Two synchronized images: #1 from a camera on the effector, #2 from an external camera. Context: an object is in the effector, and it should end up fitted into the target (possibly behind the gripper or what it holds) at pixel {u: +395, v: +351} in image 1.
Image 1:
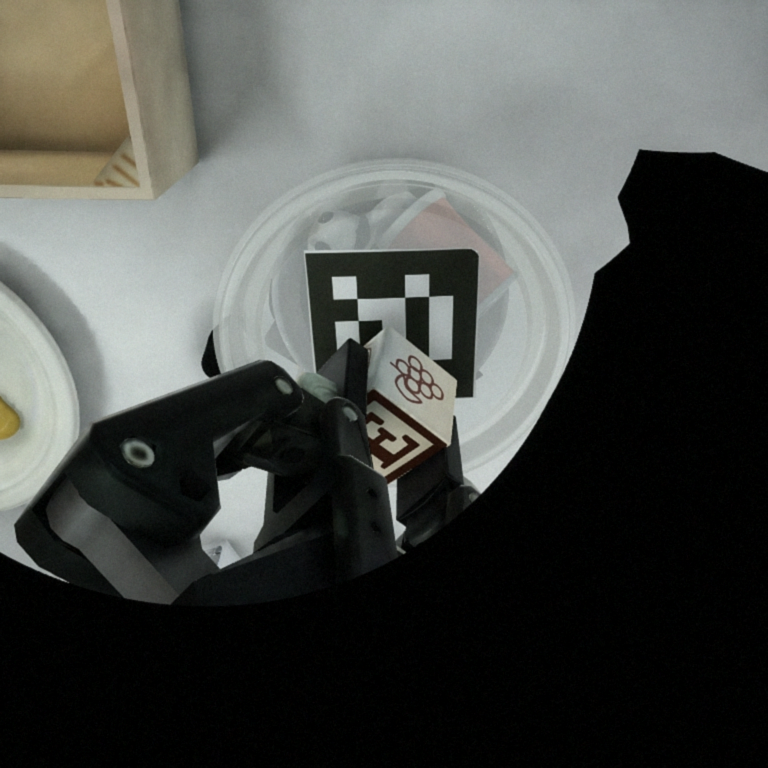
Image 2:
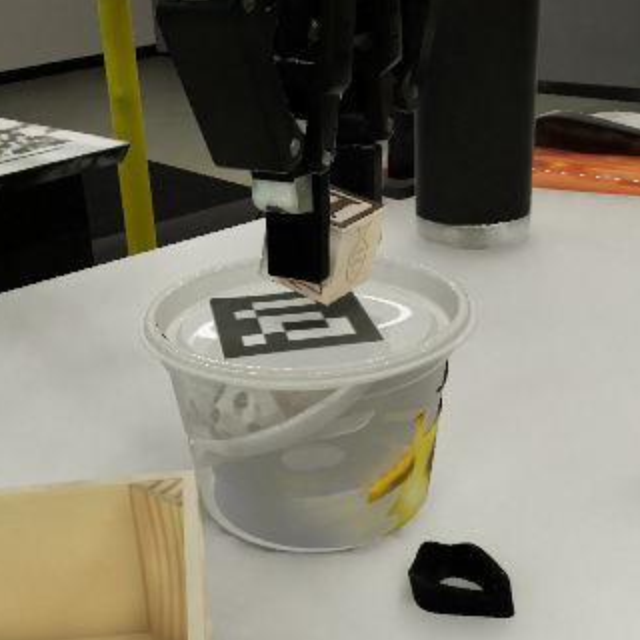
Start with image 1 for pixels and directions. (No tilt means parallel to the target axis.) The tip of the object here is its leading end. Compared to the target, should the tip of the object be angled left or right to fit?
Left.
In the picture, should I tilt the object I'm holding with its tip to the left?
Yes
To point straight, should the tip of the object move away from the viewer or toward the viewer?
away
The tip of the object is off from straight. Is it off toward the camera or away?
toward
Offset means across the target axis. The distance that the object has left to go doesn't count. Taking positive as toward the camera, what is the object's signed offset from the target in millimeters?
-4 mm
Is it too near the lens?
No
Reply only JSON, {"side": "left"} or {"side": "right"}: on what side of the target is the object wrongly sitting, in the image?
{"side": "left"}
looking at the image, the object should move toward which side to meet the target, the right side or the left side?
the right side
